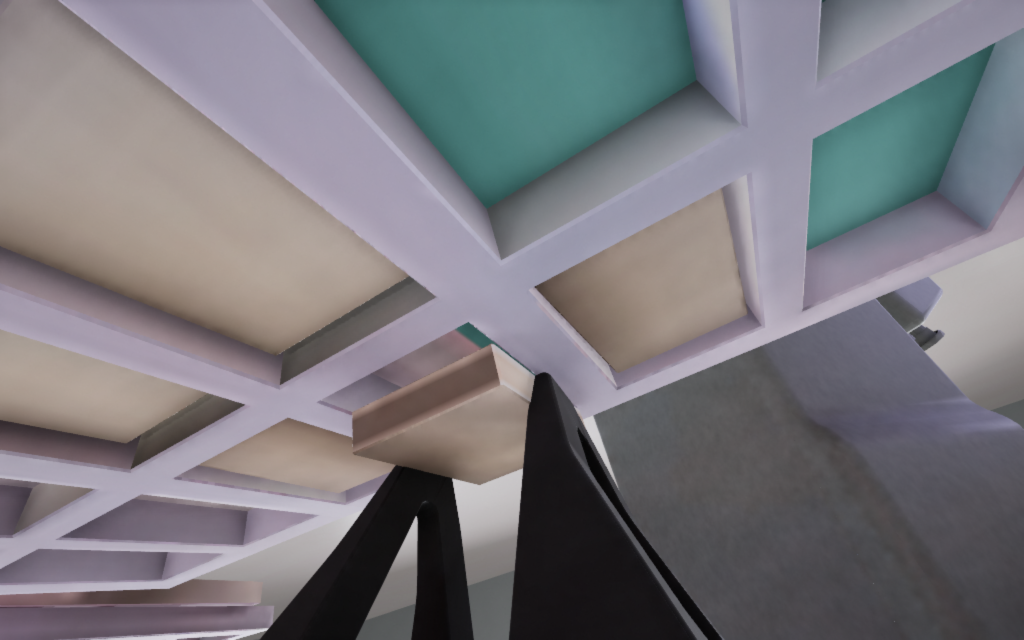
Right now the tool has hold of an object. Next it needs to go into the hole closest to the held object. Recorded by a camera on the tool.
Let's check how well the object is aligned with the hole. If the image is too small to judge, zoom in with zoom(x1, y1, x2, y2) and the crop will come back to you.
zoom(190, 100, 730, 640)
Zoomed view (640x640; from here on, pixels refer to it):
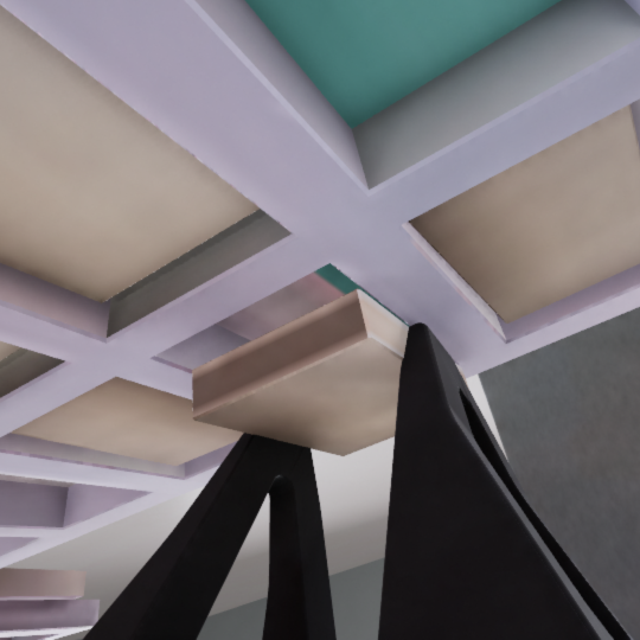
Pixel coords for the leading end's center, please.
[344, 368]
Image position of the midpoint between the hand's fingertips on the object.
[353, 382]
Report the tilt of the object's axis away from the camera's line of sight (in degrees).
66
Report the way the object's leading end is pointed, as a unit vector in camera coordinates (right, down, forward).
[-0.22, -0.80, 0.56]
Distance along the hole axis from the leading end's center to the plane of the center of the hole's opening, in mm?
2 mm
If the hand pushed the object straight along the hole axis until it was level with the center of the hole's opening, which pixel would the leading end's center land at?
[343, 361]
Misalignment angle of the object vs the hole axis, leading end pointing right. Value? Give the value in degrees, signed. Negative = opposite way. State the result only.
-1
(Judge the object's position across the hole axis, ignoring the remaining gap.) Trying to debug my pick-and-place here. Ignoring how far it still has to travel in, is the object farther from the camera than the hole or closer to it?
Farther
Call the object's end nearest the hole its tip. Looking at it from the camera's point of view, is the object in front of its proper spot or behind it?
behind
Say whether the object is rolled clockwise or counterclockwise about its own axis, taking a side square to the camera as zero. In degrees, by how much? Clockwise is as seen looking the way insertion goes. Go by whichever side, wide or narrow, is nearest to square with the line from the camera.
27° counterclockwise
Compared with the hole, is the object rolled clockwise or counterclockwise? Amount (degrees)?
1° clockwise
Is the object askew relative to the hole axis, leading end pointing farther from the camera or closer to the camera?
Closer
